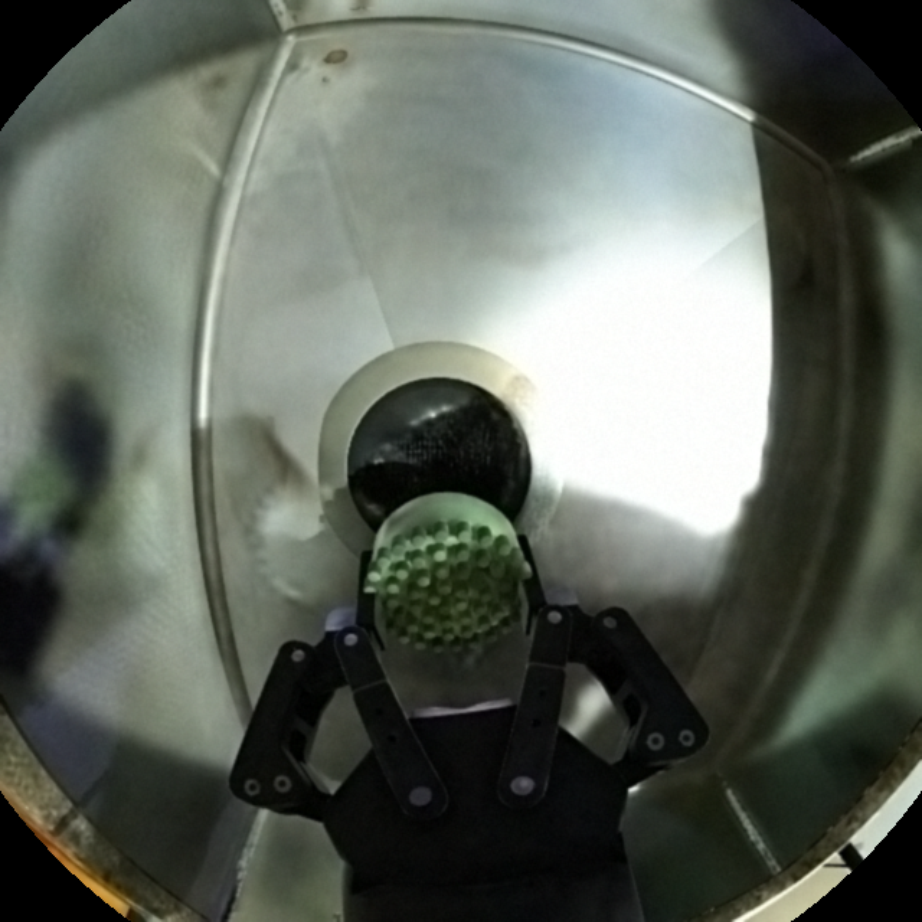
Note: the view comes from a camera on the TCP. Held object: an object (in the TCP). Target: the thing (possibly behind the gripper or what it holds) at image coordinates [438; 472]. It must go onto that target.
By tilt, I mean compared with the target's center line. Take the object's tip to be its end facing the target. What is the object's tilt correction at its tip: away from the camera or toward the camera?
The tip needs 14.2° away from the camera.
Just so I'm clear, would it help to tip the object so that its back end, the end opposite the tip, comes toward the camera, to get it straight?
Yes
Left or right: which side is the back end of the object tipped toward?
Right
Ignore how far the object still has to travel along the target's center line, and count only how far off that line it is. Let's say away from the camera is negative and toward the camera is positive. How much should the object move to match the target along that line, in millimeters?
+32.3 mm
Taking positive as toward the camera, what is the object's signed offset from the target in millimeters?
-32.3 mm
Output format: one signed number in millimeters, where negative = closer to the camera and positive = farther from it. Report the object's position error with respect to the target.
32.3
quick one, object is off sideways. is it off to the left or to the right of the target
to the right
